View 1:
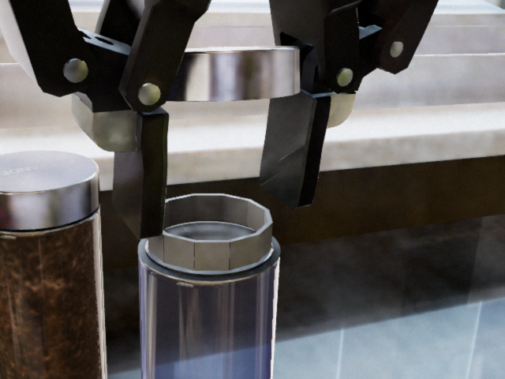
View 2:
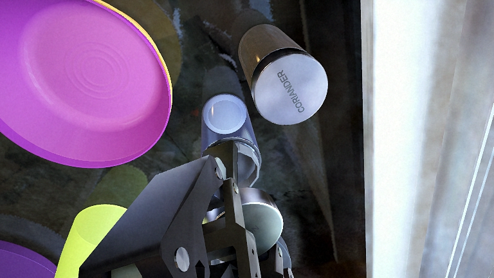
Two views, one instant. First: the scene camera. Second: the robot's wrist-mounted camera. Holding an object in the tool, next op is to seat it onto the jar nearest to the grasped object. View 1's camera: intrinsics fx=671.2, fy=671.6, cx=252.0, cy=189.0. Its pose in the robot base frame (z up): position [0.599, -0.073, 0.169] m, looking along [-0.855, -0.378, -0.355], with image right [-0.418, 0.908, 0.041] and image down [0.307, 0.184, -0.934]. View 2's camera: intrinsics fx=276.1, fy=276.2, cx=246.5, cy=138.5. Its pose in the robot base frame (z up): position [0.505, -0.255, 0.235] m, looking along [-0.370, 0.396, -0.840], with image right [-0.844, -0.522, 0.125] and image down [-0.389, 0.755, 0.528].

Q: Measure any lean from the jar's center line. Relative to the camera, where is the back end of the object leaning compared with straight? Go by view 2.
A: Toward the camera
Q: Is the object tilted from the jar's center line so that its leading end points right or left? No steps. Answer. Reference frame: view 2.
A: Left
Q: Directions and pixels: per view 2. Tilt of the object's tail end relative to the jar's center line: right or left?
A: Right
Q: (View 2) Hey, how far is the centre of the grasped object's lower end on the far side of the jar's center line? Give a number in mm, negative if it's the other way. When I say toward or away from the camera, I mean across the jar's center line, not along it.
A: 3.1
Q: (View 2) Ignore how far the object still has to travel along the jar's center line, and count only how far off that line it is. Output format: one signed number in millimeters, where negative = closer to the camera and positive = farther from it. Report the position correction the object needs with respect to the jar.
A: -3.1
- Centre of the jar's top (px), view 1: (210, 215)
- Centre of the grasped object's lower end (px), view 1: (223, 94)
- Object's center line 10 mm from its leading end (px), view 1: (221, 57)
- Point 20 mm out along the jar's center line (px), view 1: (211, 151)
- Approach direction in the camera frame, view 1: [-0.04, 0.93, 0.36]
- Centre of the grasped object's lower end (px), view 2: (239, 218)
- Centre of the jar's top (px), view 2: (232, 173)
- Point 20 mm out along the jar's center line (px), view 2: (235, 193)
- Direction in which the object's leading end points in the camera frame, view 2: [-0.27, -0.47, 0.84]
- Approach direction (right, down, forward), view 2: [-0.13, -0.53, 0.84]
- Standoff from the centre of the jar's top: 36.8 mm
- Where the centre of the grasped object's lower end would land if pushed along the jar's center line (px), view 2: (234, 176)
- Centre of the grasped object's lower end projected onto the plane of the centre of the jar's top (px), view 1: (220, 214)
